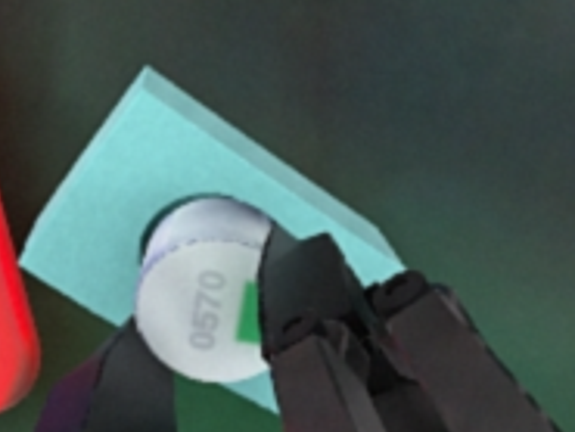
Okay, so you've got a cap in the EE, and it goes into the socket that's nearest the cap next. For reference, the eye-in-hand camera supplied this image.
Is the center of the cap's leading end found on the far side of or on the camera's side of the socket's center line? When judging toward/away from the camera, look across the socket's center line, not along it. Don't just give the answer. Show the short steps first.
Leading end at (220, 267), socket at (207, 257)
Gap along the axis ≈ 24.3 mm
Pushed straight in, it lands at (213, 223)
Its miss has a component of 32.9 px towards the camera
Scale that way ≈ 3.64 px/mm
Offset = 32.9 / 3.64 = 9.0 mm
=> Camera's side

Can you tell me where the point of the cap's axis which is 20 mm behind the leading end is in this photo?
(216, 311)

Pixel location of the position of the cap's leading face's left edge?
(146, 273)

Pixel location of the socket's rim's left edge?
(138, 265)

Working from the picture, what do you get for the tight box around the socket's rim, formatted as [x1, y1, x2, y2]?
[138, 193, 275, 316]

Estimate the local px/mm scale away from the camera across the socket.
3.6

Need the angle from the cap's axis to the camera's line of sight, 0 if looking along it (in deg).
25°

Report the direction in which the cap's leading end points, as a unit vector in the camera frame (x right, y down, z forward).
[-0.05, -0.18, 0.98]

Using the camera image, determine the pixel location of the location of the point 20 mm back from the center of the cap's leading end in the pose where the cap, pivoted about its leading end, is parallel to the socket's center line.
(227, 314)
